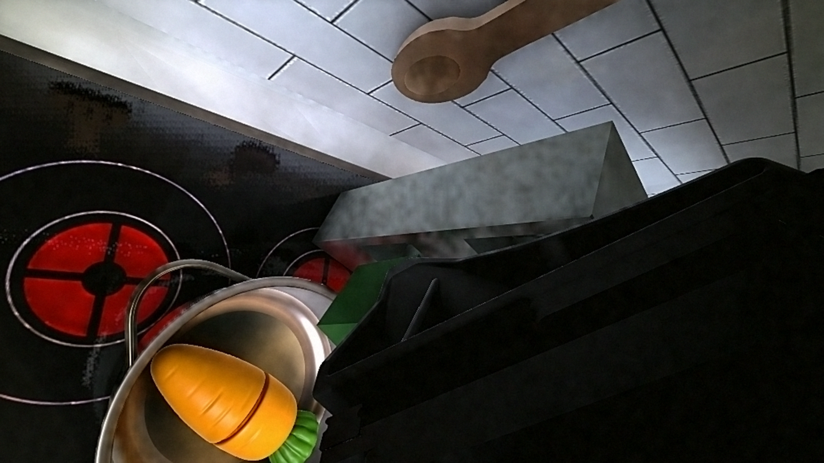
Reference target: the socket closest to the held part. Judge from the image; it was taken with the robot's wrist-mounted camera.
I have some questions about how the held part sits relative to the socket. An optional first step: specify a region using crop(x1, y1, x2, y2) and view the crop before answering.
crop(300, 140, 530, 370)
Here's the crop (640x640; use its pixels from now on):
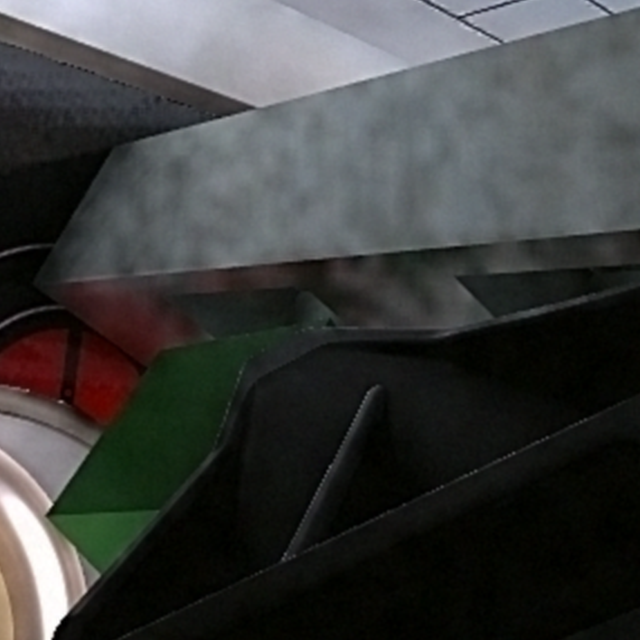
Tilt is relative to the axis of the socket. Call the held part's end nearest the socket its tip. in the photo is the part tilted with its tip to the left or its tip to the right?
right
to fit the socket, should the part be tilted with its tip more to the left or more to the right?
left
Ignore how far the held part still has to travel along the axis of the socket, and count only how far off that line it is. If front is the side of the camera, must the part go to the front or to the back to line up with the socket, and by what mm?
To the back, 21.9 mm.
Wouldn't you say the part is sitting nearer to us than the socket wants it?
Yes
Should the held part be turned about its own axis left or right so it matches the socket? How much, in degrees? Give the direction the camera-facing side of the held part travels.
left, 1.7 deg
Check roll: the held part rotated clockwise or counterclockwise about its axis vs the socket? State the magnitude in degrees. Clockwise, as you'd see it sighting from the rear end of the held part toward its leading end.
clockwise, 1.7 deg
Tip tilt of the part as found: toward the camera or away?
As found, the tip is tilted 17.1° away from the camera.
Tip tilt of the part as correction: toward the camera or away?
As correction, the tip should be tilted 17.1° toward the camera.
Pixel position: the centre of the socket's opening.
(279, 335)
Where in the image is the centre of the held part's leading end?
(281, 391)
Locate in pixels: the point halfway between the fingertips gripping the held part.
(327, 406)
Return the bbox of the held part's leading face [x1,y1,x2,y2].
[159, 317, 411, 451]
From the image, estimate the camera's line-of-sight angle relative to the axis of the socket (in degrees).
69.2 deg
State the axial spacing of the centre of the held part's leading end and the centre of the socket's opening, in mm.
17.4 mm
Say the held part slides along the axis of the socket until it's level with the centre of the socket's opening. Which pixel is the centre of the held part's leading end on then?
(320, 306)
